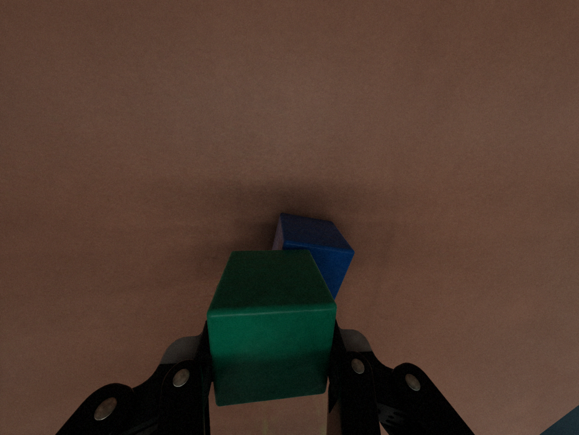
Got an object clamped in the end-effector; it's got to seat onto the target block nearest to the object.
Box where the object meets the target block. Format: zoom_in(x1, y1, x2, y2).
zoom_in(130, 125, 440, 435)
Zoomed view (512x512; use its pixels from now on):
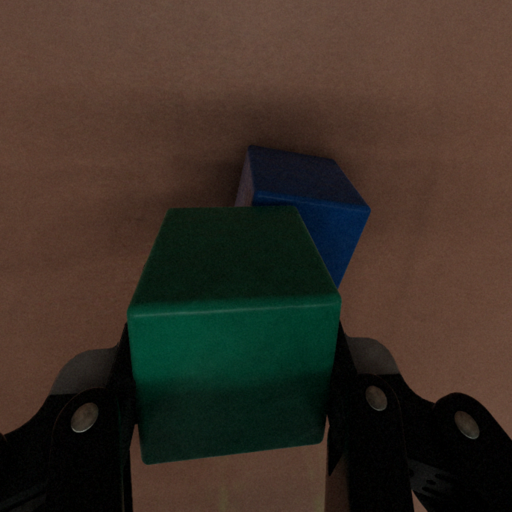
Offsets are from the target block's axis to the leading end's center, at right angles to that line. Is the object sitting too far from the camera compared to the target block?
No
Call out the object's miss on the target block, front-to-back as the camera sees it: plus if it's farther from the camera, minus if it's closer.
-4.2 mm
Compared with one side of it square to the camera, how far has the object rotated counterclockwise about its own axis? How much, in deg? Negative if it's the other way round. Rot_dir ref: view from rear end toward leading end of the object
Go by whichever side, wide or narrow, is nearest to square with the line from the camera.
-3
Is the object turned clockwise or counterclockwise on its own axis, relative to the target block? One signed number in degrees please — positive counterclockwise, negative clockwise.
10
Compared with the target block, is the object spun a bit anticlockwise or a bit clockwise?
anticlockwise
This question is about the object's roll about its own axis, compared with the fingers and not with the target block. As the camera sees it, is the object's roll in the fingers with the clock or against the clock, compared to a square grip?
against the clock
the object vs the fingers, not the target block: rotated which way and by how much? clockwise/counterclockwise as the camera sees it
counterclockwise, 3°
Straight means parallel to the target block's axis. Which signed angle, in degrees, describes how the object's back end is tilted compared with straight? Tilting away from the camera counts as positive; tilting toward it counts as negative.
-7°
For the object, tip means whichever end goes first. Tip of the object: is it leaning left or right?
Left.
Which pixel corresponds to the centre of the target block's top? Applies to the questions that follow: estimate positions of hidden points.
[300, 249]
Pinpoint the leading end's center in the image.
[232, 260]
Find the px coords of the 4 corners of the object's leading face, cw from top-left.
[166, 206], [296, 203], [288, 307], [172, 314]
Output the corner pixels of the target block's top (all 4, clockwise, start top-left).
[255, 192], [373, 210], [337, 295], [232, 286]
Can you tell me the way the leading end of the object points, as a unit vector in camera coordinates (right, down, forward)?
[-0.12, -0.28, 0.95]
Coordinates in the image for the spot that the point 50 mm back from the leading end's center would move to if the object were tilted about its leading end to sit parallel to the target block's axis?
[233, 403]
